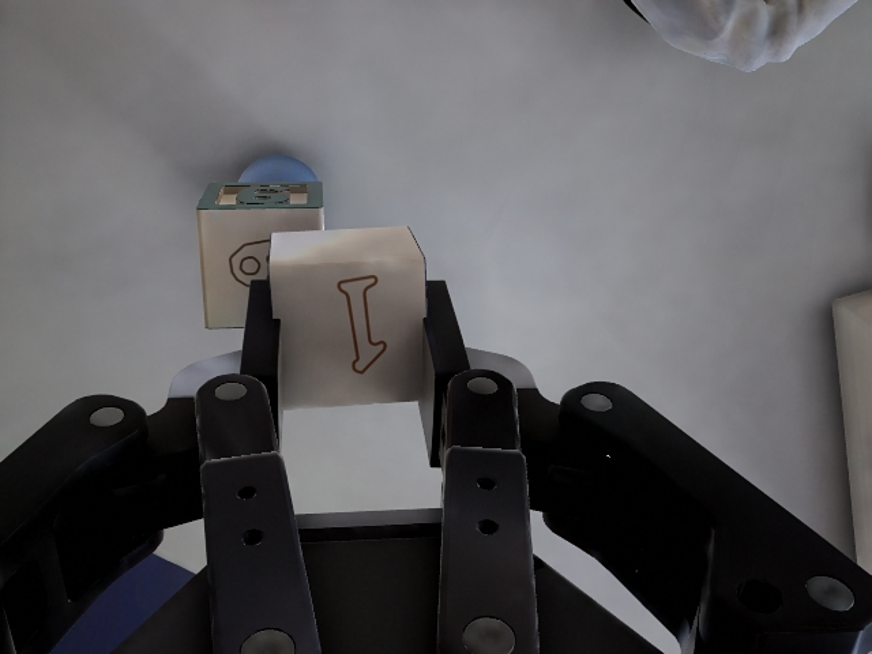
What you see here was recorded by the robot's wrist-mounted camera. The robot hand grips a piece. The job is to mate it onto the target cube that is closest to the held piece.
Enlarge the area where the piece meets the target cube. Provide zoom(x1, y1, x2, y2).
zoom(100, 50, 580, 530)
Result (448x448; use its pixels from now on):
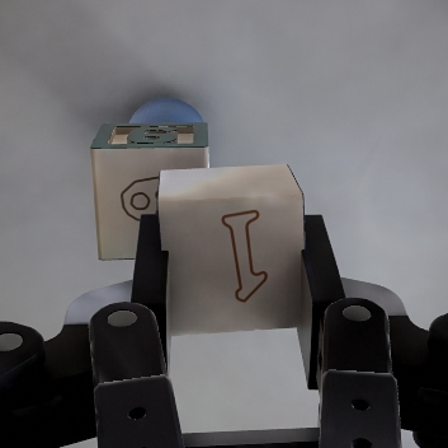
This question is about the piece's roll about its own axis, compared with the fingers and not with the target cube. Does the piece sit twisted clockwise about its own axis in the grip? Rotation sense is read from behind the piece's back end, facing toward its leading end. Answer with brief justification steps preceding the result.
Across its leading end, its midline runs from (164, 230) to (289, 223)
Square in the fingers, that would run from (164, 227) to (289, 226)
So it's rolled about 3° counterclockwise
=> no
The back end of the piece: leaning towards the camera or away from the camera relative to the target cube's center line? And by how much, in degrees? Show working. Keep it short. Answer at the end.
Leading end at (227, 226)
30 mm back along its center line: (232, 267)
If it were straight, that would be at (231, 269)
The difference has a component of 1.9 px towards the camera
At about 4.47 px/mm, that's 1.9 / 4.47 = 0.4 mm
Its back end leans asin(0.4 / 30) = 1° that way, so its leading end points away from the camera
=> towards, 1°
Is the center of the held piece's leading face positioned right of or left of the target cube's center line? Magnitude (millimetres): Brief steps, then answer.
Leading end at (227, 226), target cube at (152, 204)
Gap along the axis ≈ 16.1 mm
Pushed straight on, it lands at (226, 208)
Its miss has a component of 74.1 px right
Scale that way ≈ 3.89 px/mm
Offset = 74.1 / 3.89 = 19.0 mm
=> right, 19.0 mm
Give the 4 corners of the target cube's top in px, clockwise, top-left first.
(88, 147), (208, 145), (211, 258), (97, 261)
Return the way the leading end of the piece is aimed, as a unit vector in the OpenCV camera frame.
[-0.13, -0.32, 0.94]
